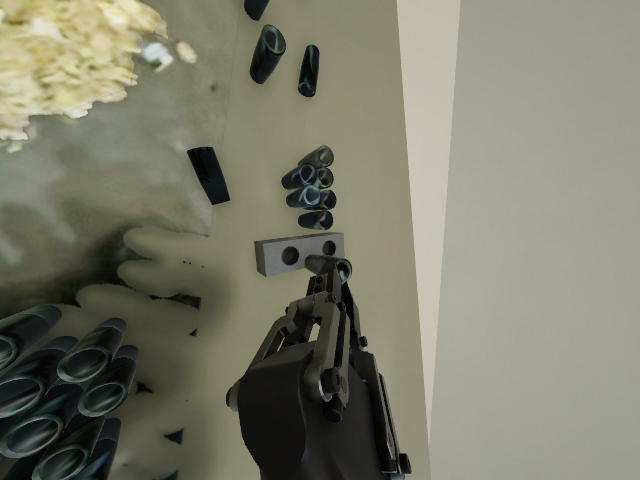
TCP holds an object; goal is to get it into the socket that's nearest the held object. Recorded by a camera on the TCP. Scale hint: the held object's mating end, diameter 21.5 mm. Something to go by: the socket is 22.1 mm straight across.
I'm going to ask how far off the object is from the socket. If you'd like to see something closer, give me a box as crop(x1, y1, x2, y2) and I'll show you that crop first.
crop(260, 210, 360, 310)
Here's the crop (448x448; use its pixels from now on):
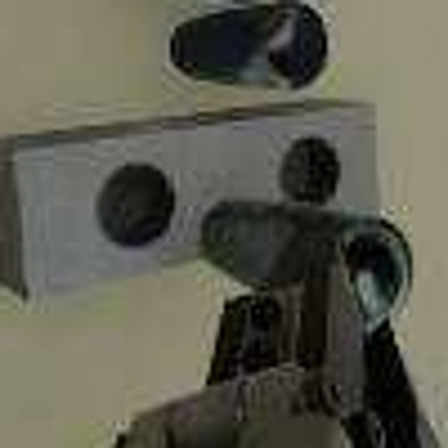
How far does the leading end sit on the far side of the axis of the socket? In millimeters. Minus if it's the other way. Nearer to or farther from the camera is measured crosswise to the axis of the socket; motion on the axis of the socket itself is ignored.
13.8
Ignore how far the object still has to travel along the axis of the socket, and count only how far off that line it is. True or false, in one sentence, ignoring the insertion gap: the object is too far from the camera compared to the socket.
True, it is too far from the camera.
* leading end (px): (232, 234)
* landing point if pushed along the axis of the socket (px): (180, 219)
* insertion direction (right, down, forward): [-0.57, -0.06, 0.82]
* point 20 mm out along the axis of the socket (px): (174, 216)
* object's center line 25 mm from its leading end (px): (290, 252)
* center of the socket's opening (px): (137, 205)
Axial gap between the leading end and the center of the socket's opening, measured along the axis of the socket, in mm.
Can't tell exactly at this size: probably 22 to 46 mm. A closer look would help.
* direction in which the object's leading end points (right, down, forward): [-0.56, -0.06, 0.83]
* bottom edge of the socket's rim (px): (125, 246)
